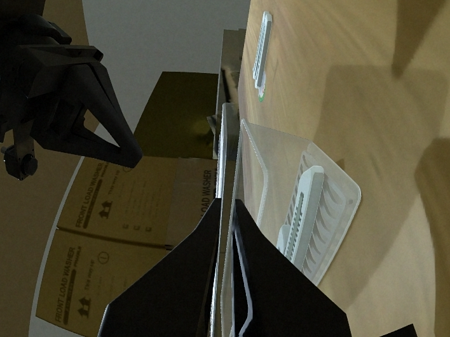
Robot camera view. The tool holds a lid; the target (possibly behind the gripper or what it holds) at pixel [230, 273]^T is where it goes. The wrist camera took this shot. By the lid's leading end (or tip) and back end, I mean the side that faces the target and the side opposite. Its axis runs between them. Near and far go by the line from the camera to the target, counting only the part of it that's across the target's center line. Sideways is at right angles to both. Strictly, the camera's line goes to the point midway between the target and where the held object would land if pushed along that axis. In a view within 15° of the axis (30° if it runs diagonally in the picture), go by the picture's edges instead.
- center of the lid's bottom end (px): (223, 264)
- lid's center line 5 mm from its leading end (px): (217, 264)
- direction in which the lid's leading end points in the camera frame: [1.00, 0.06, 0.06]
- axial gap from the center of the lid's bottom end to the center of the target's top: 7.9 mm
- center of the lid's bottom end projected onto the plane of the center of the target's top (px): (231, 264)
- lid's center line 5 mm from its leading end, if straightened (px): (217, 264)
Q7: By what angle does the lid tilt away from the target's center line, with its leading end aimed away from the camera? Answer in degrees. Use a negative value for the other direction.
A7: -1
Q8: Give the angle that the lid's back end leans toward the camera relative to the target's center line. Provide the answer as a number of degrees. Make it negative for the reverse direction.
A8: -1
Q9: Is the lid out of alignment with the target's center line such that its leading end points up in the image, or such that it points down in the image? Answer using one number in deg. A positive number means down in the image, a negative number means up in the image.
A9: 1
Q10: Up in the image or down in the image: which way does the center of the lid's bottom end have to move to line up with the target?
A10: down
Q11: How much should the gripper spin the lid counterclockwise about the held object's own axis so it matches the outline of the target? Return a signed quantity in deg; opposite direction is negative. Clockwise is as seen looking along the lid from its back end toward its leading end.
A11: -1
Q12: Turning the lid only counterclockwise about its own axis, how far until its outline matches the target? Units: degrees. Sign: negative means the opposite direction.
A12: -1
